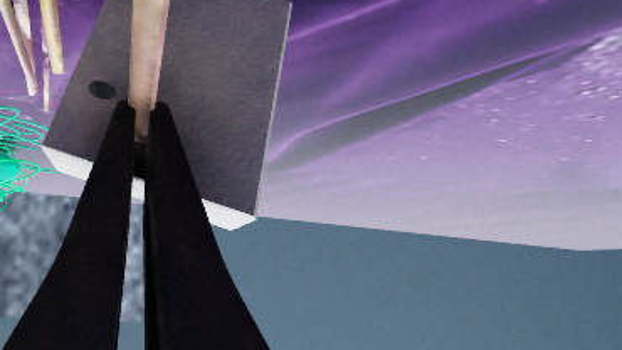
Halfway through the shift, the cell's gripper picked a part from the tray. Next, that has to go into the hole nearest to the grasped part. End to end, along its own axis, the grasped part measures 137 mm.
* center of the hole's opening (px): (102, 90)
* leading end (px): (138, 135)
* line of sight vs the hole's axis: 24°
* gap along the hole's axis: 1.0 mm
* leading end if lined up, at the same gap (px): (101, 88)
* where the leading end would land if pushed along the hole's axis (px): (138, 137)
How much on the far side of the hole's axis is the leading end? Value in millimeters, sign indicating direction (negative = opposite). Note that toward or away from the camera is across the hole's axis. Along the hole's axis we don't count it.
-11.4
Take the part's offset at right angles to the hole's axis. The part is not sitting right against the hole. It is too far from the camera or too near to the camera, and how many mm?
Too near to the camera, by 11.4 mm.
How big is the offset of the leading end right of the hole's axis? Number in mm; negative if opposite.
+7.6
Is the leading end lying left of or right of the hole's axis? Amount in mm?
right, 7.6 mm
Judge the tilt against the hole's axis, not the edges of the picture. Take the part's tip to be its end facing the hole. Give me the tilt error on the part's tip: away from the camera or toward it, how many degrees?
Toward the camera, 4°
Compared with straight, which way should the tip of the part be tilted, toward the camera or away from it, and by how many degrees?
Away from the camera, 4°
